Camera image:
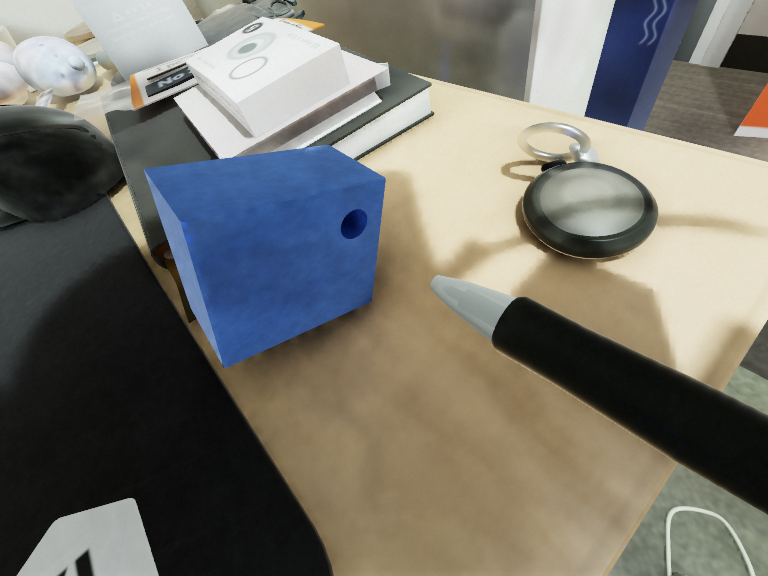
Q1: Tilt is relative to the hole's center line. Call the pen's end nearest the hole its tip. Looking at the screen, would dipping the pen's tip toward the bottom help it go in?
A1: No
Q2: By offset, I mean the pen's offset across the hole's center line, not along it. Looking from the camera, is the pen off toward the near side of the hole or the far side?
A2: Near side
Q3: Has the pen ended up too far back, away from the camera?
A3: No
